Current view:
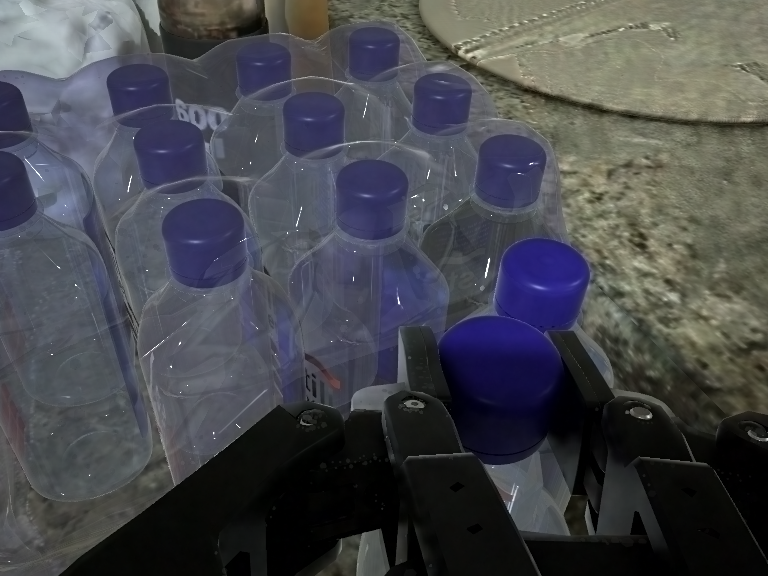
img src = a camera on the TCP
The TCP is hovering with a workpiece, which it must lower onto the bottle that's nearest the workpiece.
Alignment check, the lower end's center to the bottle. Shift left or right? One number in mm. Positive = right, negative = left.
4.8
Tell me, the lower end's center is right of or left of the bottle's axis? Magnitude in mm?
4.8 mm left
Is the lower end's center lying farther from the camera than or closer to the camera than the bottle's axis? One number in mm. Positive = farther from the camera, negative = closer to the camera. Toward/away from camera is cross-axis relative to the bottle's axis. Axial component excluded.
5.2
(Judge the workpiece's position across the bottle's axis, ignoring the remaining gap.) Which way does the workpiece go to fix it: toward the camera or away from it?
Toward the camera, 5.2 mm.
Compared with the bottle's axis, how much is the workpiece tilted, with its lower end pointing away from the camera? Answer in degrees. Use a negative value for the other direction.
1
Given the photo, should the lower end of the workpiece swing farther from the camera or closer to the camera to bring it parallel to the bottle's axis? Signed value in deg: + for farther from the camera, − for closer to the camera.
-1
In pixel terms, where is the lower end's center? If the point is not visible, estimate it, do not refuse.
[486, 412]
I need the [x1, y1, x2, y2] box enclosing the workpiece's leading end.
[425, 366, 548, 465]
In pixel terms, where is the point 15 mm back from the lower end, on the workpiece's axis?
[497, 371]
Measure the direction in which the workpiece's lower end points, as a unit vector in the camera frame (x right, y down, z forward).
[-0.06, 0.74, 0.67]
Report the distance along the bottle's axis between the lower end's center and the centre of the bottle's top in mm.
11.4 mm
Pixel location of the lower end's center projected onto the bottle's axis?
[503, 435]
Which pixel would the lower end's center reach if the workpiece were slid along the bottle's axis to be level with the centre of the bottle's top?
[480, 442]
